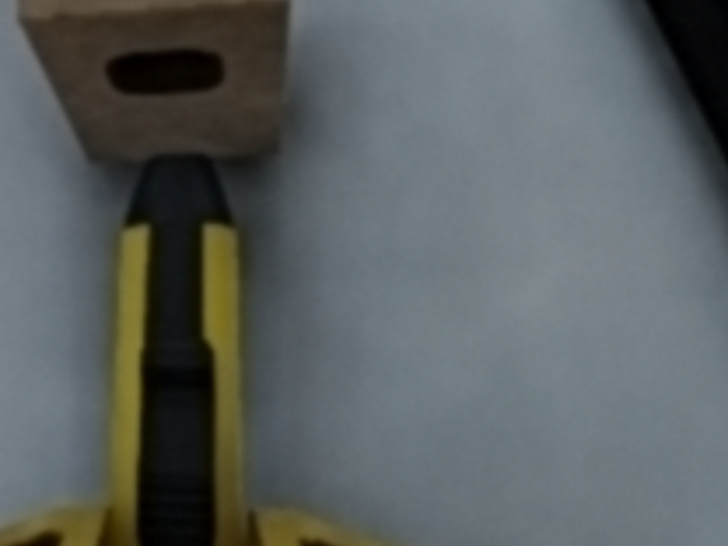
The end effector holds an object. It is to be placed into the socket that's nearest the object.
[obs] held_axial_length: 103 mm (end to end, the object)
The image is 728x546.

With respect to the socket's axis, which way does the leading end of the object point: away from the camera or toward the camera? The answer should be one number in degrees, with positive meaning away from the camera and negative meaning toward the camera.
3.2

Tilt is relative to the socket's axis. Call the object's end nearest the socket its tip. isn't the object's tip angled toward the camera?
no

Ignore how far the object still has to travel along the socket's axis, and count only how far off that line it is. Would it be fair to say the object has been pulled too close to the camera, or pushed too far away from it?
pushed

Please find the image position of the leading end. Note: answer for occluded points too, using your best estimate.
(180, 164)

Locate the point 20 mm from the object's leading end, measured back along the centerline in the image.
(178, 311)

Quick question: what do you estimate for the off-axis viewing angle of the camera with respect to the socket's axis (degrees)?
61.3 degrees

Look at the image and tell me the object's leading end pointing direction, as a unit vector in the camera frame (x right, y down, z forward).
[0.02, -0.94, 0.34]

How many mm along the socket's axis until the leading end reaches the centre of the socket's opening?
11.8 mm

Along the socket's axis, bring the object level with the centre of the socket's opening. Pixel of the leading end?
(179, 83)
